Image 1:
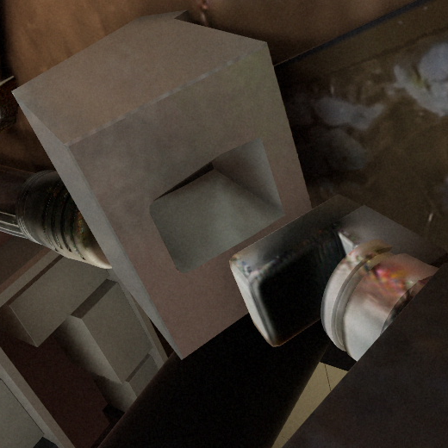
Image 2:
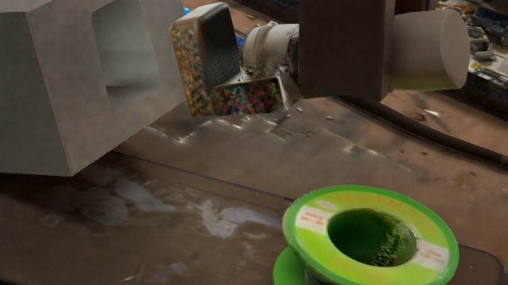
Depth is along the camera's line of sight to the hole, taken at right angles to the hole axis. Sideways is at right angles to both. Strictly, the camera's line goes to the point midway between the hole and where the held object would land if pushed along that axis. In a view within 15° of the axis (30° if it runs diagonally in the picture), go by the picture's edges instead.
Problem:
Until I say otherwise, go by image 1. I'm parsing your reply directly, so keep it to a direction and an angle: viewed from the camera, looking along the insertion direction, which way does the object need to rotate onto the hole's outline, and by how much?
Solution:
counterclockwise 1.9°
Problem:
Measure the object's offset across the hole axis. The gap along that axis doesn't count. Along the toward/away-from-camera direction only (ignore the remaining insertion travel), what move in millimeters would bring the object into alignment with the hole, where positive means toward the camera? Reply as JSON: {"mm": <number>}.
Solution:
{"mm": 3}
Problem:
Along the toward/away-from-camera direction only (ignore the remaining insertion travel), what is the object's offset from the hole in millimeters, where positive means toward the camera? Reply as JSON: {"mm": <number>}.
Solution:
{"mm": -3}
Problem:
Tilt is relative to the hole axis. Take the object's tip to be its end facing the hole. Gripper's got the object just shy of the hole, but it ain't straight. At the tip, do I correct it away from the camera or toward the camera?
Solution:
Toward
